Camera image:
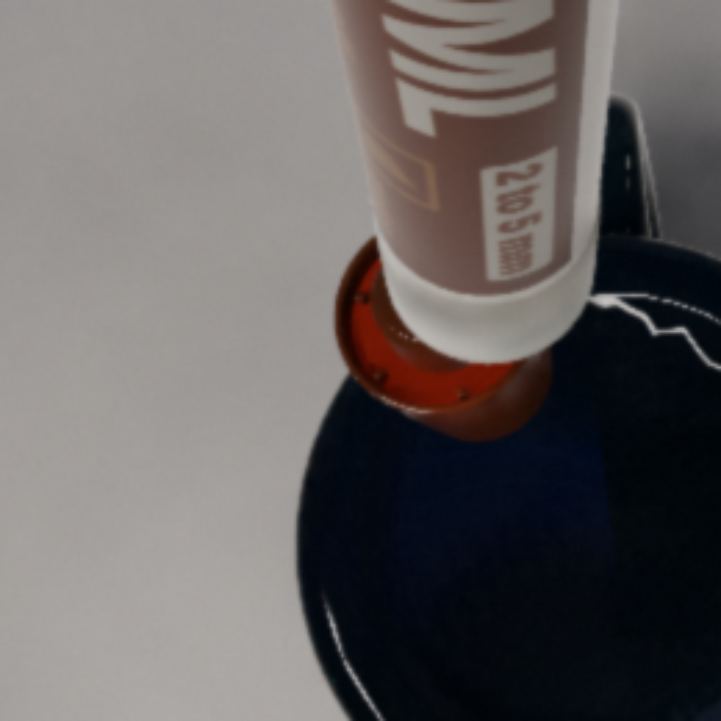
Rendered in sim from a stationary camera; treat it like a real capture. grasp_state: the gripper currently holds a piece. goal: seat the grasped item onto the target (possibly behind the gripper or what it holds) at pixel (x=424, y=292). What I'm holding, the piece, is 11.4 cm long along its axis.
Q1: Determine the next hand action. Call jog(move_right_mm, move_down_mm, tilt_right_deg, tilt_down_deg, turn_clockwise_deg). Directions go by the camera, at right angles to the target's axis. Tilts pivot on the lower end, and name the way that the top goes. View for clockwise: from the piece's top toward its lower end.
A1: jog(-6.1, 1.6, -9, 3, 0)

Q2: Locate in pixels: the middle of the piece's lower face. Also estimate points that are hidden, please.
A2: (490, 265)

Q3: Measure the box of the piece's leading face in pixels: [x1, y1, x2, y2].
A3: [385, 169, 594, 365]

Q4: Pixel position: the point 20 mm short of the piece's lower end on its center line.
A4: (484, 172)

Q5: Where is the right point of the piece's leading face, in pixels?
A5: (594, 267)

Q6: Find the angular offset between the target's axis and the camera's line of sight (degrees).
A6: 20

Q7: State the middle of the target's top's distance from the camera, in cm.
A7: 15.0 cm

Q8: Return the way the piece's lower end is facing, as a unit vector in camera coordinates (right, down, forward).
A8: [-0.04, 0.38, 0.92]

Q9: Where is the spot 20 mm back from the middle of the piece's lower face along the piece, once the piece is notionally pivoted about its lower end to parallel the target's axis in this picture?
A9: (444, 185)

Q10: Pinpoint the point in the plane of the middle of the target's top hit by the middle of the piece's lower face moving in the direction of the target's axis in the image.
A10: (494, 273)

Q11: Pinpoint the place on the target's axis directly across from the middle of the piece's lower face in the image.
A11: (419, 285)
